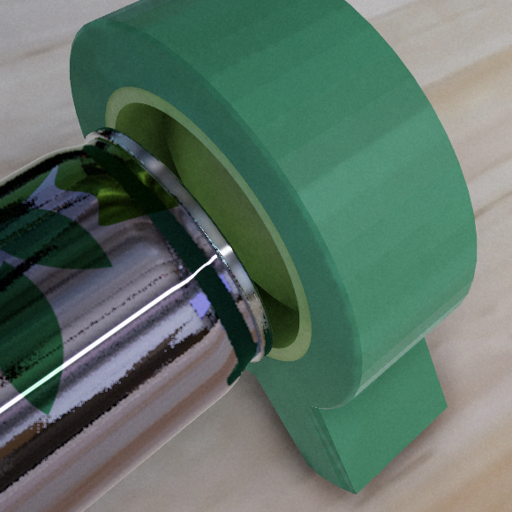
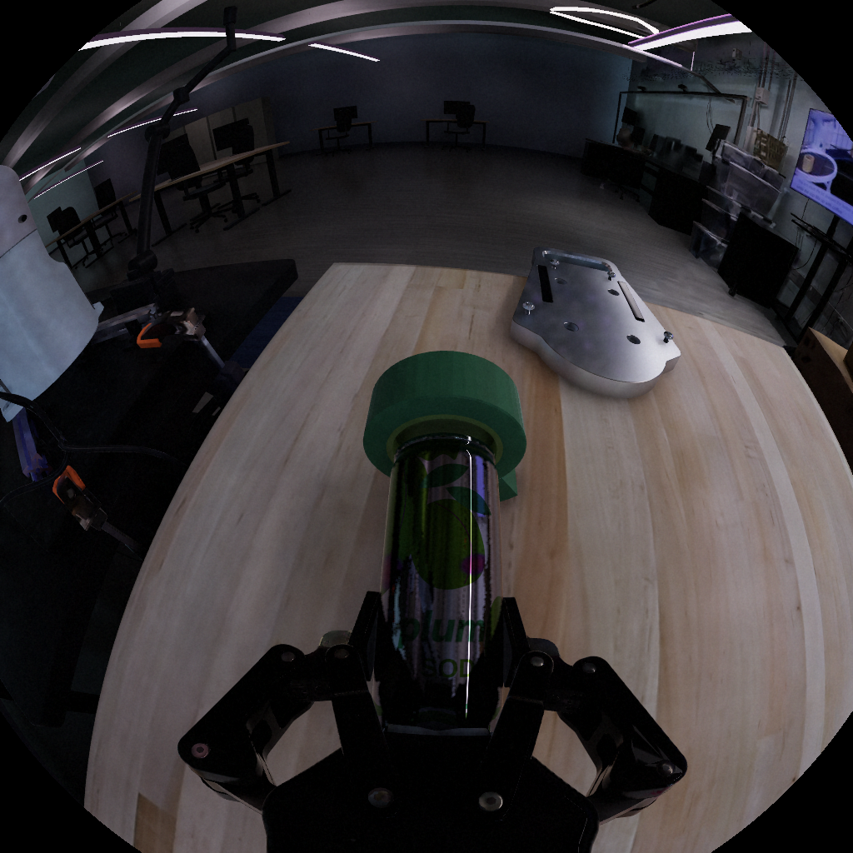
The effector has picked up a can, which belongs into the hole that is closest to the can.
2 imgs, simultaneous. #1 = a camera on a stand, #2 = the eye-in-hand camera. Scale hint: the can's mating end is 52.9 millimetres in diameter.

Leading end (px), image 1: [182, 245]
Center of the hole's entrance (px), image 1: [203, 231]
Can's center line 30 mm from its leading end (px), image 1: [36, 347]
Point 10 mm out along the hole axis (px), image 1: [158, 260]
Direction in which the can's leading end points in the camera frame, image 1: [0.67, -0.55, 0.50]
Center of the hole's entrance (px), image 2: [444, 452]
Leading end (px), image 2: [444, 460]
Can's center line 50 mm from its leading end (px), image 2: [442, 556]
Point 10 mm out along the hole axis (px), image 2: [444, 469]
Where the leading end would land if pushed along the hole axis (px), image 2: [444, 452]
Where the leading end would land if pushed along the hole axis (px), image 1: [203, 231]
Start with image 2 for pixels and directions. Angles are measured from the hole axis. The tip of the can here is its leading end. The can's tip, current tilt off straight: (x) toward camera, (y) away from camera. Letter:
x
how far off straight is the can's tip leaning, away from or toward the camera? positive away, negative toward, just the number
-4°
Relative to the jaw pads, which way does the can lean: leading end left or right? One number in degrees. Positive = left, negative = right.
1
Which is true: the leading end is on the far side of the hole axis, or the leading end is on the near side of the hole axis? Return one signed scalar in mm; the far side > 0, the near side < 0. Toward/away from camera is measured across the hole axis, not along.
-0.1
